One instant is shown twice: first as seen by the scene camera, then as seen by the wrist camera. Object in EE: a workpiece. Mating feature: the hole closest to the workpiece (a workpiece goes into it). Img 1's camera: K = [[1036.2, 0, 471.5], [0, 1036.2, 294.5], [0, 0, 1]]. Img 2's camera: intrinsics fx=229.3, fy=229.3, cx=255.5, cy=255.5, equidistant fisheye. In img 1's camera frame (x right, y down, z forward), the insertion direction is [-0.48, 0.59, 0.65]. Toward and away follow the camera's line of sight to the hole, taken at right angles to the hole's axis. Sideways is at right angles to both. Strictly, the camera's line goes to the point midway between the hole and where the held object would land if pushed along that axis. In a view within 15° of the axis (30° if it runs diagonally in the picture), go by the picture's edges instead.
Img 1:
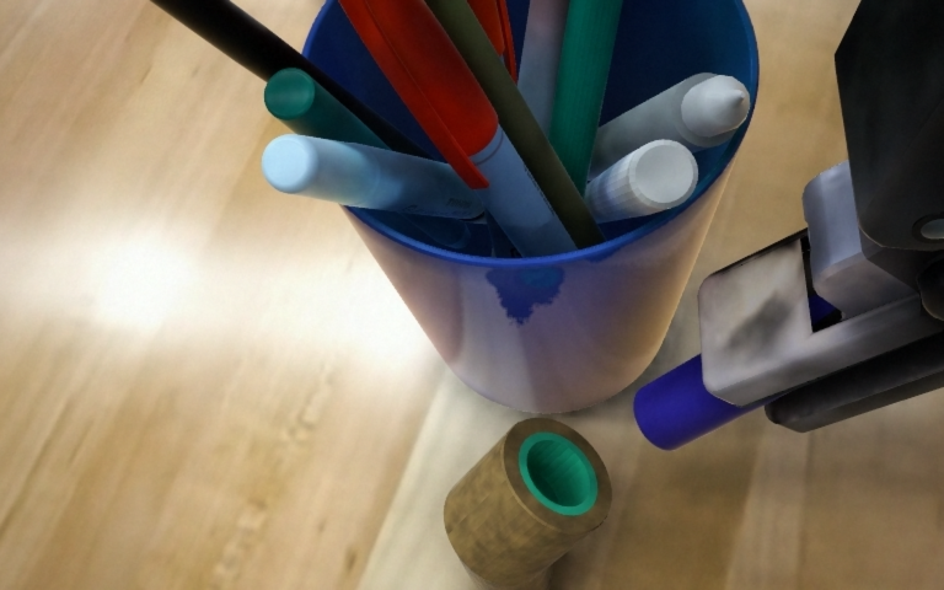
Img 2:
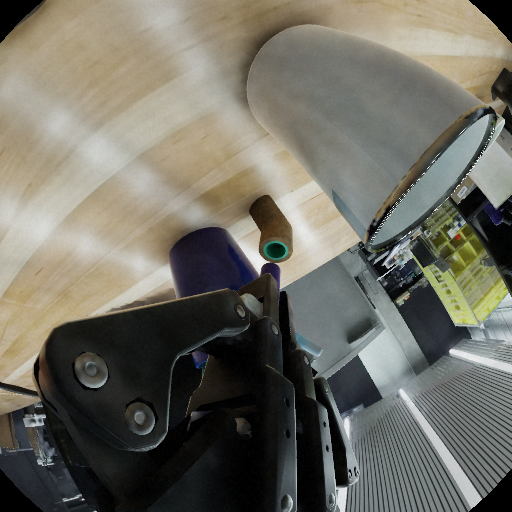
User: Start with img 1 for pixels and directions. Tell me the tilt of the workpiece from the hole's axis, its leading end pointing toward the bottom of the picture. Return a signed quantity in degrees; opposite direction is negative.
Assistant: -10
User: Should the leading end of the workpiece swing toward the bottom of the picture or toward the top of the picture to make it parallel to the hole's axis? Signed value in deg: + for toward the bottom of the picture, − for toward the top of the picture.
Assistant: 10
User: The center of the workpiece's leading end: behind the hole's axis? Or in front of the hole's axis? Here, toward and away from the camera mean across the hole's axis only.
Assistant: Behind
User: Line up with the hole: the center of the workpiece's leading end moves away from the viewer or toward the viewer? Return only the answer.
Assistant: Toward
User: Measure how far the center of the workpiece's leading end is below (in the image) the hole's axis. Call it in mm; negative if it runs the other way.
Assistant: 4.5
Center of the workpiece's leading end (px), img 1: [657, 419]
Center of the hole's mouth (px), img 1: [558, 472]
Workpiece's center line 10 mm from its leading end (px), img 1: [699, 396]
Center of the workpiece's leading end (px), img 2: [270, 270]
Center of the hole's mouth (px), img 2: [275, 250]
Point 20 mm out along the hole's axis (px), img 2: [274, 270]
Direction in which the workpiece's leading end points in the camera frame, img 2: [0.11, -0.54, 0.83]
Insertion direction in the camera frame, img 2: [0.11, -0.67, 0.73]
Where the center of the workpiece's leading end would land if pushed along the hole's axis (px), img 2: [273, 245]
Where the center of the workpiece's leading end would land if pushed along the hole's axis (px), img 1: [582, 484]
